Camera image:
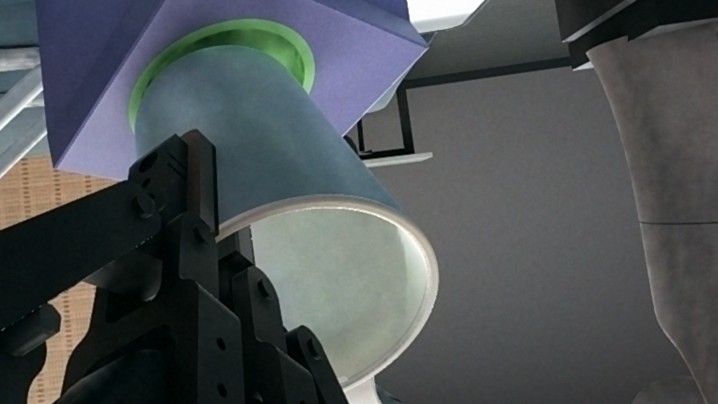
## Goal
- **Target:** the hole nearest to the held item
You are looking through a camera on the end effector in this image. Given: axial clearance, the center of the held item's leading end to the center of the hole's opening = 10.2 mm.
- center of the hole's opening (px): (223, 97)
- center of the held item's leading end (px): (219, 121)
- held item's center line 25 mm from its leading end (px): (233, 157)
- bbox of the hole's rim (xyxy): [139, 29, 304, 155]
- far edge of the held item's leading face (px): (245, 181)
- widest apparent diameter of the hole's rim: 174 px
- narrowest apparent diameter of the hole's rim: 114 px
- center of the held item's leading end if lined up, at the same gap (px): (231, 115)
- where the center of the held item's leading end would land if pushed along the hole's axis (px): (211, 103)
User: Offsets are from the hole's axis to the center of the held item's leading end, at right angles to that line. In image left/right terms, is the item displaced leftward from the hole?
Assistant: Yes
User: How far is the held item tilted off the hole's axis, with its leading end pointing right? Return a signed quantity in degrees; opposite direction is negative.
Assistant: 0.7
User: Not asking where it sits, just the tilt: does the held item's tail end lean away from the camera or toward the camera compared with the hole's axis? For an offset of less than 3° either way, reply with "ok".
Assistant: toward
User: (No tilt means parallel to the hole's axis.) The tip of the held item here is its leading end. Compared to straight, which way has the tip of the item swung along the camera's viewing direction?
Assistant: Away from the camera
